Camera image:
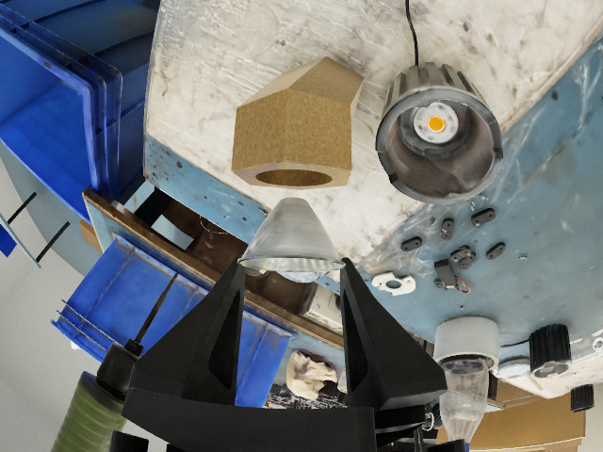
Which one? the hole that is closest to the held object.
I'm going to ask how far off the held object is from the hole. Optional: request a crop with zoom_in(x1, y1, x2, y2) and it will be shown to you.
zoom_in(210, 160, 350, 300)
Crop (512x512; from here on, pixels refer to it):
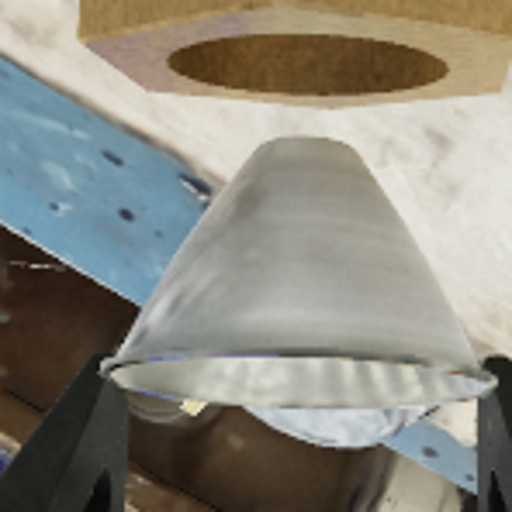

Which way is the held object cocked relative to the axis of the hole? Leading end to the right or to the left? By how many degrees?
right, 1 degree

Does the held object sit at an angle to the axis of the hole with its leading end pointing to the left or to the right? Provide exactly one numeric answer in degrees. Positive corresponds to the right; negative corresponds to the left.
1

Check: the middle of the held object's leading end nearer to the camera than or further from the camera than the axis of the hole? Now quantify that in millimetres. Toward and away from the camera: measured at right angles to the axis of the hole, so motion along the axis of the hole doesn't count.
further, 1.6 mm

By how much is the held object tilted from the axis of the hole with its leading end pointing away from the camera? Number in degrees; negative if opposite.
12

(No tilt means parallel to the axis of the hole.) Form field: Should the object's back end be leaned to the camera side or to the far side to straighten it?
The back end should be leaned 12° to the far side.

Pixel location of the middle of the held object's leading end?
(306, 154)

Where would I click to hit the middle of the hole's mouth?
(307, 68)

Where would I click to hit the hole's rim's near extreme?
(308, 33)

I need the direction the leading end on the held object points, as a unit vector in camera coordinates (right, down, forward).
[0.03, -0.96, 0.27]

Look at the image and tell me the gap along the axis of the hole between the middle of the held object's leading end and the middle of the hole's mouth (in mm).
11.3 mm

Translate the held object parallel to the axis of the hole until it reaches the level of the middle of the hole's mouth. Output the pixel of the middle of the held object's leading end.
(309, 71)

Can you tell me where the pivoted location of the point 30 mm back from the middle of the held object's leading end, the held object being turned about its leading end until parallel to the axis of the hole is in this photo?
(300, 381)

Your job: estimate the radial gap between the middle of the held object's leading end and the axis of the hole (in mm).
1.6 mm
